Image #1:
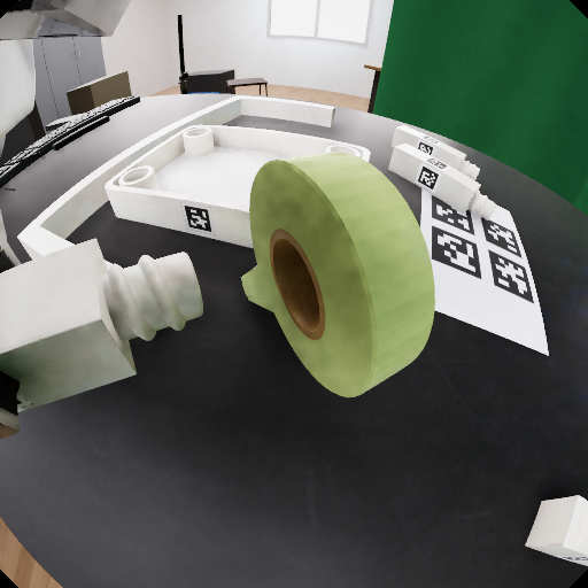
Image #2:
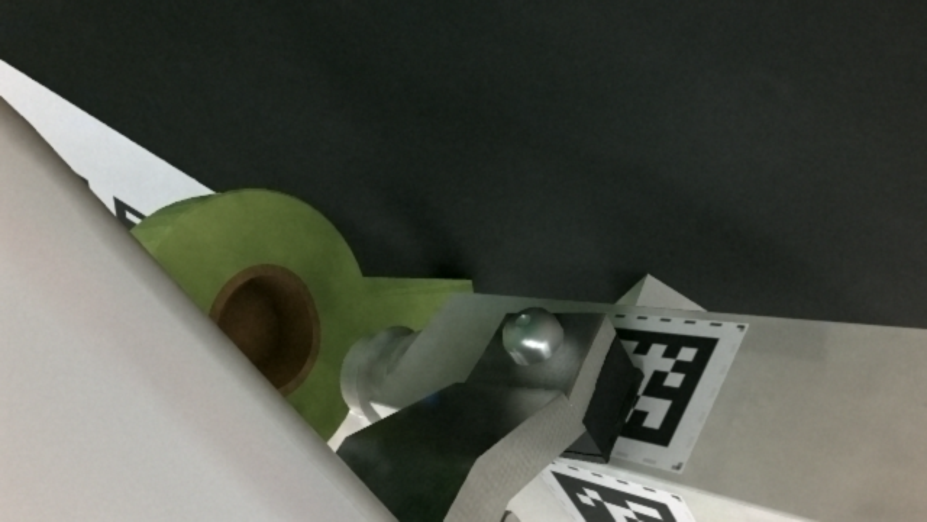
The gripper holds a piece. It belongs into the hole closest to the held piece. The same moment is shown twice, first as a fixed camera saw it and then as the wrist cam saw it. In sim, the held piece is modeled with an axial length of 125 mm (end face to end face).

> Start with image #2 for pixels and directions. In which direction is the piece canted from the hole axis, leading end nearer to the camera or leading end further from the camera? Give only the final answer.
Further
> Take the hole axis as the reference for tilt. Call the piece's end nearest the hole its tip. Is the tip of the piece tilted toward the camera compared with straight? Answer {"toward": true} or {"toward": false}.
{"toward": false}
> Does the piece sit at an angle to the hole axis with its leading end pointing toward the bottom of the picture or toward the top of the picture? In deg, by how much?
5° up
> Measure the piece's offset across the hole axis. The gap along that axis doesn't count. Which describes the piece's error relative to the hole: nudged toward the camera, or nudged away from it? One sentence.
It's nudged away from the camera.
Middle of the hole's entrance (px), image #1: (293, 285)
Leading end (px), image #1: (194, 283)
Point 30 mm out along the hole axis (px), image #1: (195, 322)
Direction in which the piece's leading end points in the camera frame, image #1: [0.85, -0.28, 0.45]
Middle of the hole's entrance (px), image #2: (268, 333)
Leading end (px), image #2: (373, 374)
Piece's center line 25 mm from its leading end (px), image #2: (445, 390)
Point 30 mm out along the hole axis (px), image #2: (351, 336)
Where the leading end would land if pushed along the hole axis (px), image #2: (300, 368)
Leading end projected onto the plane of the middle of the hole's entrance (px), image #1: (273, 256)
